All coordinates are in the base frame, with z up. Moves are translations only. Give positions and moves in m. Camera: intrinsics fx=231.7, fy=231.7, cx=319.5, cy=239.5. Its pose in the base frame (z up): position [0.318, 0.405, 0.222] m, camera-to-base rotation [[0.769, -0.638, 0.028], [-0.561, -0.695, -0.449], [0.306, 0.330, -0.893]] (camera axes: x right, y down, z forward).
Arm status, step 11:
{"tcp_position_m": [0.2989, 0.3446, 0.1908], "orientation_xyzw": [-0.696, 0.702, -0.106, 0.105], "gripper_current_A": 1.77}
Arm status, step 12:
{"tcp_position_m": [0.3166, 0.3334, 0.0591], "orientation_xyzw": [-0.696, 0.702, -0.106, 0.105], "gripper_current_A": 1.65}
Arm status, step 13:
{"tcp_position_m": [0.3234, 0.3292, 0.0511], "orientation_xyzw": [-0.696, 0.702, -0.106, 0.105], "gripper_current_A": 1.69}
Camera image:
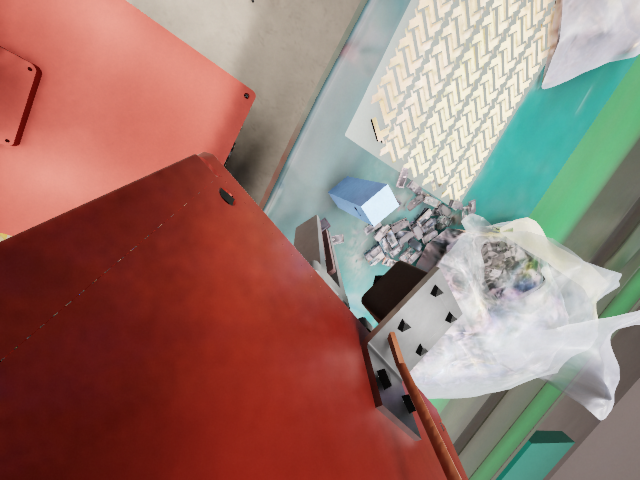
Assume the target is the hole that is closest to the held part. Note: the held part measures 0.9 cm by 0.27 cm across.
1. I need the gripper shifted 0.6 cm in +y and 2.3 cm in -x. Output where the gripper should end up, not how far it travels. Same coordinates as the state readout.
[0.3004, 0.3352, 0.0511]

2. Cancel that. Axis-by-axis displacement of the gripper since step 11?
[0.0245, -0.0154, -0.1397]

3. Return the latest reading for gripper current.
1.69 A
